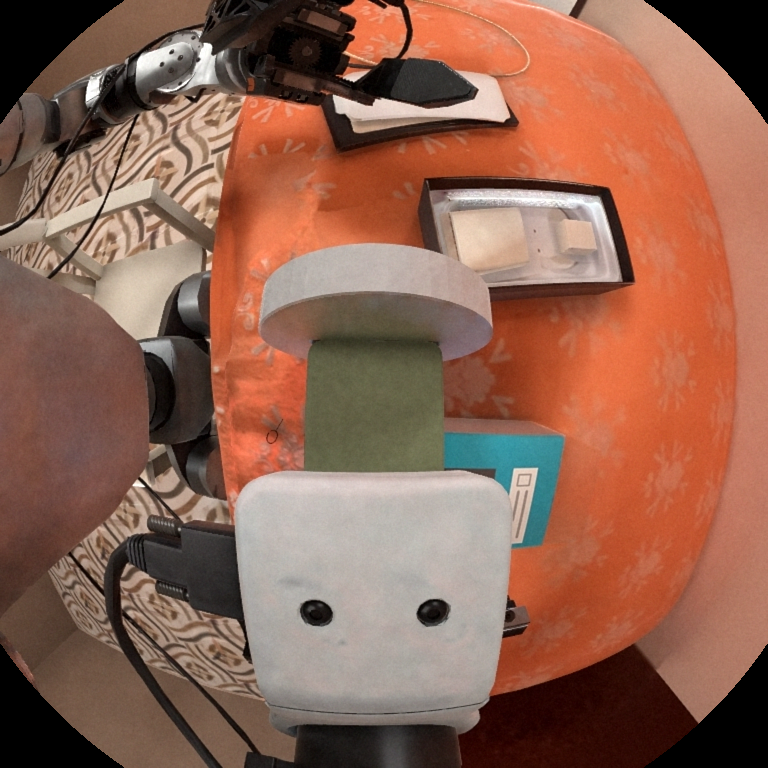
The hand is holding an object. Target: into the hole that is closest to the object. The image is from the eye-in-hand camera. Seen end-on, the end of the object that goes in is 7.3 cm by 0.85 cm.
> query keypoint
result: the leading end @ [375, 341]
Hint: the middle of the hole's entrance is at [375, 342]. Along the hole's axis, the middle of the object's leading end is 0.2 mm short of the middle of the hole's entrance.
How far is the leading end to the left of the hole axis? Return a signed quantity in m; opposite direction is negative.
0.0001
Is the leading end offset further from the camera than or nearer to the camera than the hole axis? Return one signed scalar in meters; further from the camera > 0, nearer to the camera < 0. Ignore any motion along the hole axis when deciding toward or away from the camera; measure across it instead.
-0.0028
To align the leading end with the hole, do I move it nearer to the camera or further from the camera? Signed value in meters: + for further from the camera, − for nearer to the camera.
0.0028
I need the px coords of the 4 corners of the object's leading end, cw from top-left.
[314, 339], [436, 340], [433, 344], [316, 343]
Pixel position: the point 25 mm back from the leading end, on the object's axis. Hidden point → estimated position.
[374, 386]
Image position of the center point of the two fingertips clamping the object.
[373, 511]
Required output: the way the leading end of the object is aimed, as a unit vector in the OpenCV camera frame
[0.01, -0.98, 0.17]
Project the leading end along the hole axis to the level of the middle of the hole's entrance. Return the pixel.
[375, 341]
